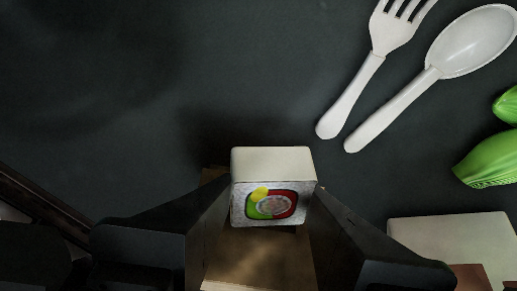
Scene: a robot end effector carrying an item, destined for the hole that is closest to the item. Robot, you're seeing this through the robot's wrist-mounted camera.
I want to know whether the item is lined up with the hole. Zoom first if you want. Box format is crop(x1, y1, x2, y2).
crop(190, 140, 340, 290)
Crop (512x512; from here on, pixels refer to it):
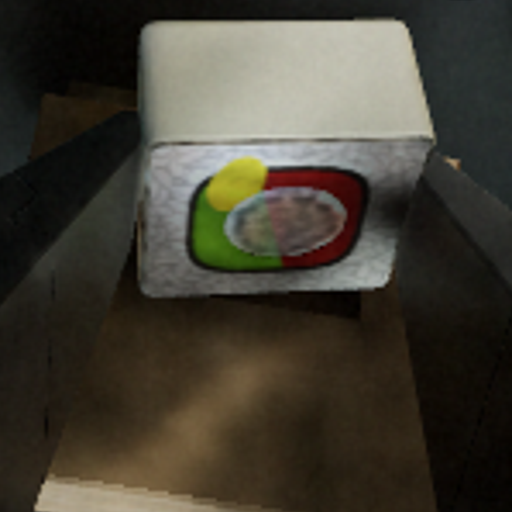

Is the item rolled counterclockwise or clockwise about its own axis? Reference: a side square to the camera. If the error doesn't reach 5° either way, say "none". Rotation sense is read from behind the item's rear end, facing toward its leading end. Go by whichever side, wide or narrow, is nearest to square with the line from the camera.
Counterclockwise

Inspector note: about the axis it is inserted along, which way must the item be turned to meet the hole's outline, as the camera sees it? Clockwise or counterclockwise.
clockwise

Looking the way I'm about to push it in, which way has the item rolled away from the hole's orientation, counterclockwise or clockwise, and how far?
Counterclockwise, 11°.

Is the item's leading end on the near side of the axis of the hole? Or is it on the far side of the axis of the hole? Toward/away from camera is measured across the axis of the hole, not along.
Near side

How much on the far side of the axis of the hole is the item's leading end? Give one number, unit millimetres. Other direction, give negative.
-2.6

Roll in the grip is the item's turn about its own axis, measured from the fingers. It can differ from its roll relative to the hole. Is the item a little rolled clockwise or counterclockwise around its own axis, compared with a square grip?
Counterclockwise

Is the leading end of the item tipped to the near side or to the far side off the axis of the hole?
Near side

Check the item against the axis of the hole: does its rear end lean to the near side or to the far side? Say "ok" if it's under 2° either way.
Far side

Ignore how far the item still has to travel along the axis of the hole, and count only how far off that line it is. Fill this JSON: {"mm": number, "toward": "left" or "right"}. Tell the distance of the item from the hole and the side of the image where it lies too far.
{"mm": 1.7, "toward": "left"}

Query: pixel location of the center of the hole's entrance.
x=268, y=233

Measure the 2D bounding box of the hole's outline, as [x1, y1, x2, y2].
[135, 146, 393, 324]

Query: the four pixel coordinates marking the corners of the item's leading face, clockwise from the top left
x=136, y=177, x=362, y=172, x=385, y=290, x=140, y=299

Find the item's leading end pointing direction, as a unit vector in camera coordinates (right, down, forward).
[-0.07, 0.69, 0.72]

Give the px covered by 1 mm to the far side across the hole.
6.0

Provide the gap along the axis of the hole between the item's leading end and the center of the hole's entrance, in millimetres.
4.9

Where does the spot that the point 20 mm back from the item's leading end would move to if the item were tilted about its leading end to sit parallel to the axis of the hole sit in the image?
x=274, y=181

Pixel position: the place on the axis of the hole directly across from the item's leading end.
x=272, y=221

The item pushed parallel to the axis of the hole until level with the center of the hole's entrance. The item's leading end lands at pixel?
x=253, y=243
